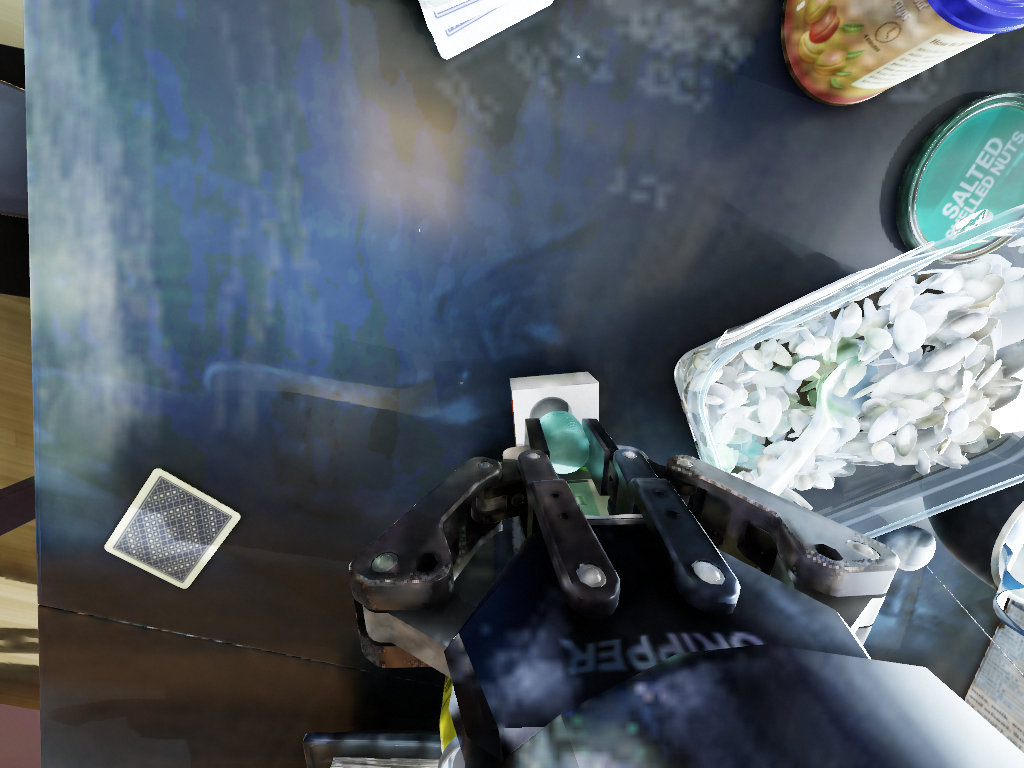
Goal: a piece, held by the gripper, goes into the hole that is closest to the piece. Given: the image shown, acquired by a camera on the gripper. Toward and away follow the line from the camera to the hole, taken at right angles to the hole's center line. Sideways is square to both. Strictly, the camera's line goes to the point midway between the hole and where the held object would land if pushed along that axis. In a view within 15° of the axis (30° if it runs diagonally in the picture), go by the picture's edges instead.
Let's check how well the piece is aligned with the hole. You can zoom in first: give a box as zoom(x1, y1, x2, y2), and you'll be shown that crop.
zoom(480, 370, 590, 480)
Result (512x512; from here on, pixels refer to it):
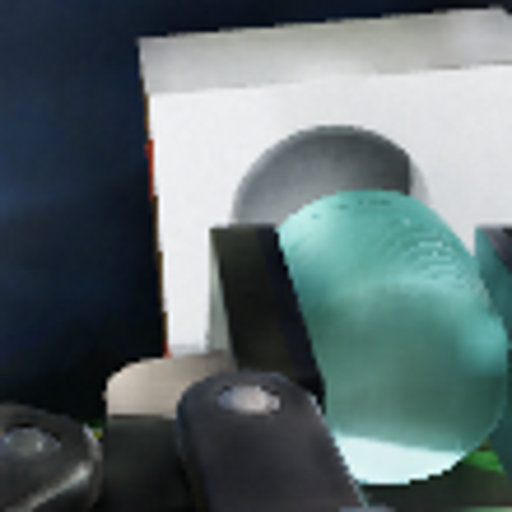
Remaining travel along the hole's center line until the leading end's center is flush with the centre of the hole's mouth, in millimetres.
23.0 mm
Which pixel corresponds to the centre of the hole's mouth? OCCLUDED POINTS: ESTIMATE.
(331,221)
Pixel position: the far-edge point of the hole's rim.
(366,306)
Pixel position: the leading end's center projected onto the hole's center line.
(362,297)
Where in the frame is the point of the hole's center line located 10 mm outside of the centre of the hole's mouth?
(343,252)
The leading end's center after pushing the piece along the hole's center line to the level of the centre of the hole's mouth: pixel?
(329,210)
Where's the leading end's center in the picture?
(361,285)
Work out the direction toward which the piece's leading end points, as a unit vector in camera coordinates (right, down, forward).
[-0.04, -0.37, 0.93]
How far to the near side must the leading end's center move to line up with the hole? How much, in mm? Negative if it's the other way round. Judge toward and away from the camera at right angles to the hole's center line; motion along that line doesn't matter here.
-1.5
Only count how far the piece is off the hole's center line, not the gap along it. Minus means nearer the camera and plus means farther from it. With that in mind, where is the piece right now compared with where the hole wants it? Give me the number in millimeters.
-1.5 mm
